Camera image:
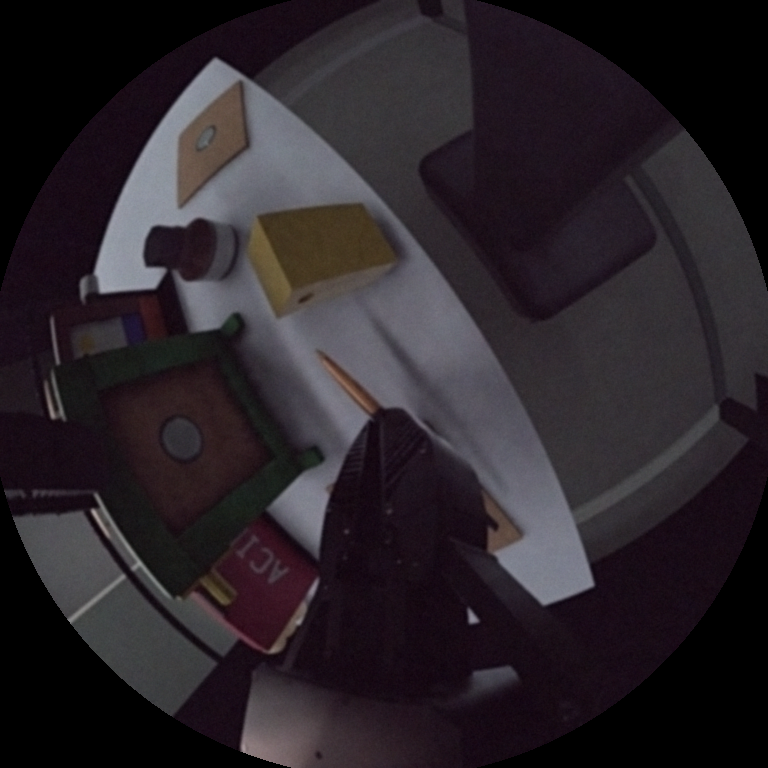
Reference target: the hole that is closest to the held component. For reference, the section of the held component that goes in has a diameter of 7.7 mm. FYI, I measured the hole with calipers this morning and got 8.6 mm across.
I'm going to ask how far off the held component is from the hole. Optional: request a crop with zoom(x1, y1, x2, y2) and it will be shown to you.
zoom(230, 240, 400, 410)
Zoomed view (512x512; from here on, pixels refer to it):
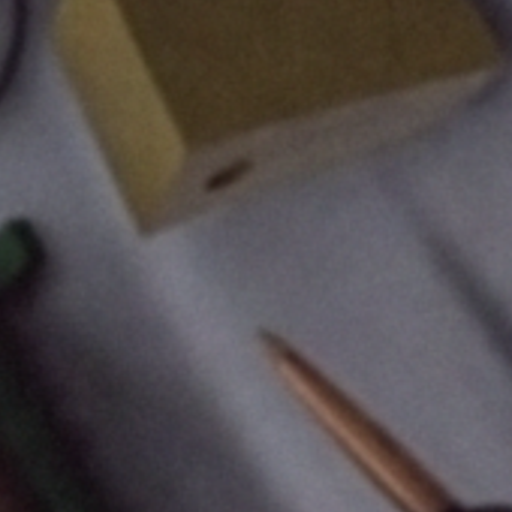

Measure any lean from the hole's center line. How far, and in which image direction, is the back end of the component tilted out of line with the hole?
15.7° to the right

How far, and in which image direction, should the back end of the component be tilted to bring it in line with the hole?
15.7° to the left

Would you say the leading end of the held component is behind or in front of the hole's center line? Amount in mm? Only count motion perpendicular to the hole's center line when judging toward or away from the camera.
behind, 7 mm

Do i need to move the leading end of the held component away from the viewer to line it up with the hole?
no

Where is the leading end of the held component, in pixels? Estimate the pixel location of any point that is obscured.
[257, 329]

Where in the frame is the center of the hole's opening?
[228, 175]

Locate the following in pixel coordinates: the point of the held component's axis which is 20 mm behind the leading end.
[344, 420]

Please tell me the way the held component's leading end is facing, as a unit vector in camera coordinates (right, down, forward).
[-0.69, -0.71, -0.13]

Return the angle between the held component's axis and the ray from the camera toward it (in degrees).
82.0 degrees

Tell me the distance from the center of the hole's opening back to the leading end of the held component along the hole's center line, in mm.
22 mm

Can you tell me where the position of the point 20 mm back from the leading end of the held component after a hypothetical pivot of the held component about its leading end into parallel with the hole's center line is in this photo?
[316, 440]

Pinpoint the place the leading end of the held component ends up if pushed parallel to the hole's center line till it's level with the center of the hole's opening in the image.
[195, 208]
